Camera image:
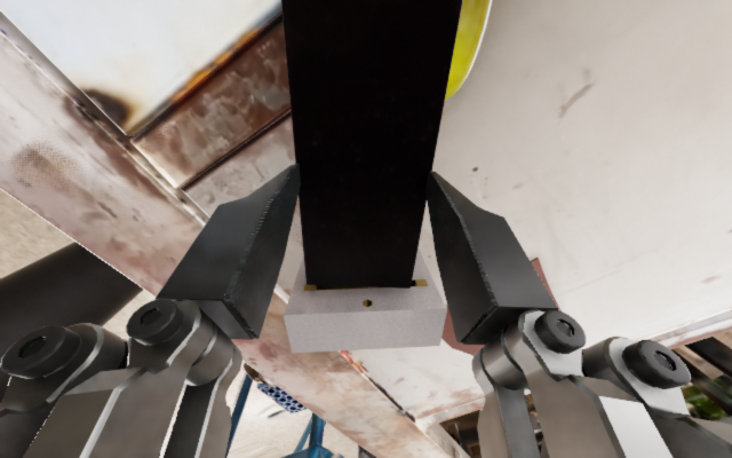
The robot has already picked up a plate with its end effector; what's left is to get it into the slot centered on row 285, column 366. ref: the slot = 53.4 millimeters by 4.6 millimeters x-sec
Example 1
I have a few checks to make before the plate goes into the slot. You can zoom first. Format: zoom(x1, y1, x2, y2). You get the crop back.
zoom(140, 0, 590, 450)
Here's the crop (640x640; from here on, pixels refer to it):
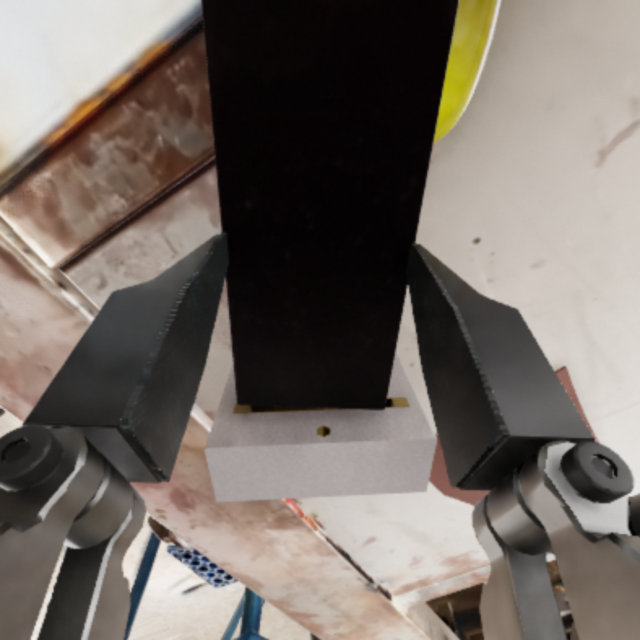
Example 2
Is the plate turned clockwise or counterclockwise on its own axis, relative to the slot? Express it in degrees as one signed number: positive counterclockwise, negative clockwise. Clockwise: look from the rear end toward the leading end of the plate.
-2
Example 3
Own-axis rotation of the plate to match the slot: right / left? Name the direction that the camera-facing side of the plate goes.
Right
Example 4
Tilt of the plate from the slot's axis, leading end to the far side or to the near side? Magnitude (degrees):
1° to the far side
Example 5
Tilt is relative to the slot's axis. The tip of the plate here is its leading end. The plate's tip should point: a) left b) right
b
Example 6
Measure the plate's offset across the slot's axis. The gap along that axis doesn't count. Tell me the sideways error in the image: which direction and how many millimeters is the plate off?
Left, 4 mm
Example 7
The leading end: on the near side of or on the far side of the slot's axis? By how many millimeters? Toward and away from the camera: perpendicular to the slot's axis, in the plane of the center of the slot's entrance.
5 mm to the near side
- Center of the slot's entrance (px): (321, 405)
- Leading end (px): (311, 405)
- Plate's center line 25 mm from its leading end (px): (314, 344)
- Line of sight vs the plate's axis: 48°
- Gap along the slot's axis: 4 mm
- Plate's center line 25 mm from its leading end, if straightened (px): (309, 344)
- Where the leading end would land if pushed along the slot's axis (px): (311, 414)
